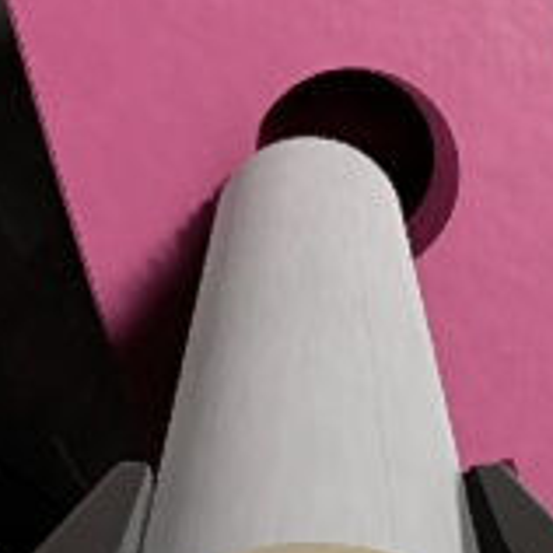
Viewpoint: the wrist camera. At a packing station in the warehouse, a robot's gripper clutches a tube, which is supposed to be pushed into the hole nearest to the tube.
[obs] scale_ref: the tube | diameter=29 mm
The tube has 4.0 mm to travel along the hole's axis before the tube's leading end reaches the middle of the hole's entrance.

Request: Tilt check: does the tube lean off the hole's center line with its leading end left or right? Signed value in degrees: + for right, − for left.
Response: 0

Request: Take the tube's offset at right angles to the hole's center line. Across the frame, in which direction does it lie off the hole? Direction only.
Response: left

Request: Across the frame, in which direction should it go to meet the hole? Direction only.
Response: right

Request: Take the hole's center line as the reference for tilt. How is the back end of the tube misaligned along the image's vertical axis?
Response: Tilted down

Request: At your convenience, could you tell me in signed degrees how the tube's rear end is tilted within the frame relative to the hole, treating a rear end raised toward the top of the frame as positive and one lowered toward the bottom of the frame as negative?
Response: -12°

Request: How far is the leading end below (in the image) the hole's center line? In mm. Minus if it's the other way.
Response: +8.0

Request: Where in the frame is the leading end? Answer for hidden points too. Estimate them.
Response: x=308, y=227

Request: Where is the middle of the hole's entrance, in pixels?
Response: x=353, y=174

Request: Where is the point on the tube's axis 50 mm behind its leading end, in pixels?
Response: x=309, y=364

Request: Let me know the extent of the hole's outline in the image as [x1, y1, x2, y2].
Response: [246, 67, 460, 279]

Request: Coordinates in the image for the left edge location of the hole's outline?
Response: x=246, y=174

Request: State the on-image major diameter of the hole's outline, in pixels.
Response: 214 px

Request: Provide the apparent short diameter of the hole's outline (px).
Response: 211 px

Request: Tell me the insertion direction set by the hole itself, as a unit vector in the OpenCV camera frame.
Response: [-0.01, 0.00, 1.00]

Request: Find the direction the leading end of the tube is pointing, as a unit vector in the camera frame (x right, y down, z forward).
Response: [-0.01, -0.20, 0.98]

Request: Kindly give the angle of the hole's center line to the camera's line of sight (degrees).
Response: 6°

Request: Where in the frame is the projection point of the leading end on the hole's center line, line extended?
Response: x=355, y=176

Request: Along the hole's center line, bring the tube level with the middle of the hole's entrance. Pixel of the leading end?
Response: x=308, y=224

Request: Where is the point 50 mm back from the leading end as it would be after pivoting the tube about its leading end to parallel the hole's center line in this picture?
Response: x=312, y=282

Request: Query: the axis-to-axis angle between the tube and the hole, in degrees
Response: 12°
